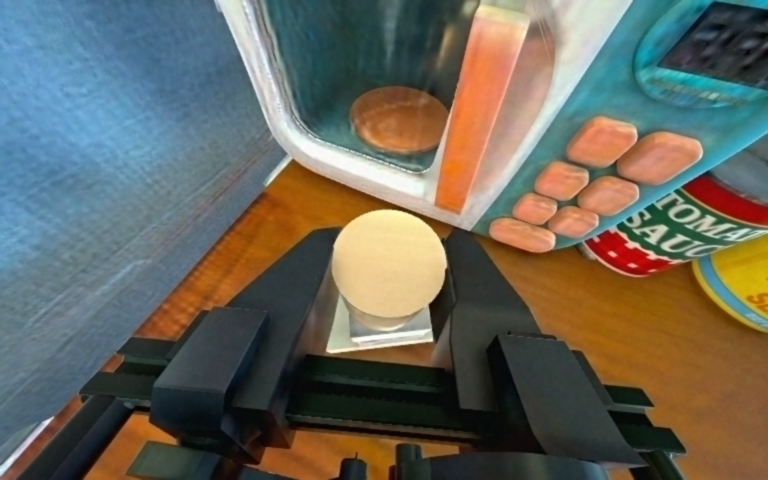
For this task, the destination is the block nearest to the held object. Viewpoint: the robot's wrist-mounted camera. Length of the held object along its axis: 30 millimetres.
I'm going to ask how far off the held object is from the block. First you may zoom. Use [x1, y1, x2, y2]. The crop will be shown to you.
[290, 250, 450, 410]
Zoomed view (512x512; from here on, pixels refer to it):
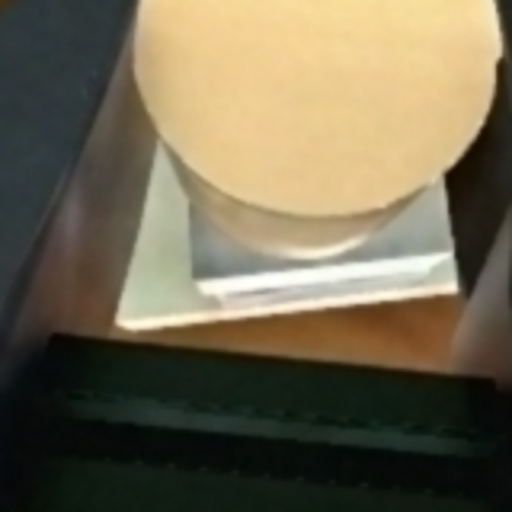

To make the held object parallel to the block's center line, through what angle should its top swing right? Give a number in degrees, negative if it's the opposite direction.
-1

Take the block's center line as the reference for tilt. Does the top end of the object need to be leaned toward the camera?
No
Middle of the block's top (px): (311, 140)
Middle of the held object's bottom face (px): (298, 122)
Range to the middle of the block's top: 9.7 cm
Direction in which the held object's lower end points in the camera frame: [-0.06, 0.44, 0.90]
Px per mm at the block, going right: 8.2
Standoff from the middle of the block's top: 0.0073 m
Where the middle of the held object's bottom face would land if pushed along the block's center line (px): (295, 140)
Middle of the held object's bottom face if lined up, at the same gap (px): (316, 122)
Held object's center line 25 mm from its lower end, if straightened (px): (313, 34)
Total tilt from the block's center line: 2°
